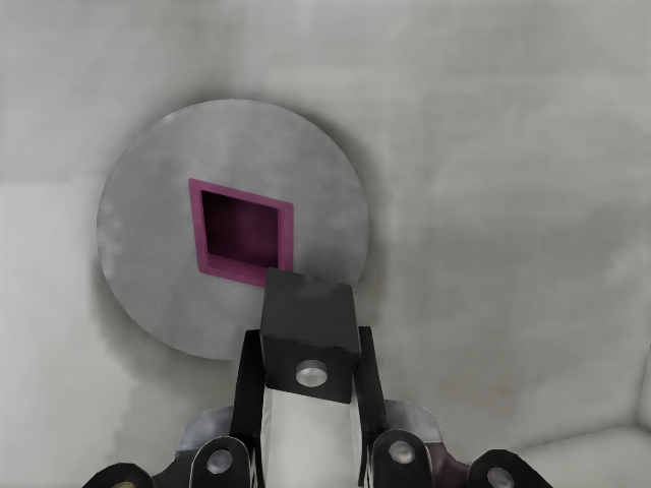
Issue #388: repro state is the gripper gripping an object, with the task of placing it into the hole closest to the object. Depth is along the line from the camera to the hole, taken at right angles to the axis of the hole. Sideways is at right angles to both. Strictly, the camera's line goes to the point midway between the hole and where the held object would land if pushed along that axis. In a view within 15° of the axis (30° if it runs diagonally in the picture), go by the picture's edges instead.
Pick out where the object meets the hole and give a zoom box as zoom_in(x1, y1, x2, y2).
zoom_in(120, 130, 430, 440)
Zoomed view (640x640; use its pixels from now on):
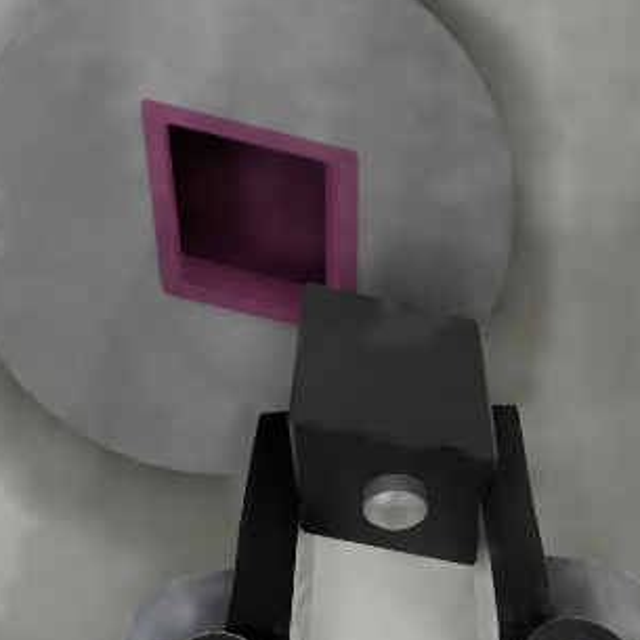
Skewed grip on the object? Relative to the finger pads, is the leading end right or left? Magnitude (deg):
Right, 0.5°
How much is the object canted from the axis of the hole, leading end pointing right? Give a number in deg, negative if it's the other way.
19.0
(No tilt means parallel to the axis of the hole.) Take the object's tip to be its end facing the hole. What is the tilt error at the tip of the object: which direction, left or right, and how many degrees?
Right, 19.0°
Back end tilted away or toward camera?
away
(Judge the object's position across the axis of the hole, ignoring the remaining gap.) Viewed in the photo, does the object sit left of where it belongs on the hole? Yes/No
No
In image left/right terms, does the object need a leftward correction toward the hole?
Yes
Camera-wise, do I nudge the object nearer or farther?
nearer
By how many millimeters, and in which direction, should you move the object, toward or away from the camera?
23.6 mm toward the camera
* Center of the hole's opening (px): (255, 226)
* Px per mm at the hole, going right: 6.4
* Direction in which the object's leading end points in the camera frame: [-0.03, -0.62, 0.79]
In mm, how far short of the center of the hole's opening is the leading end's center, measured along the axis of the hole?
Hard to tell from nearly end-on: probably 3 to 18 mm. A side view would settle it.
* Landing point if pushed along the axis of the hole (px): (371, 325)
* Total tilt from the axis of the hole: 26.7°
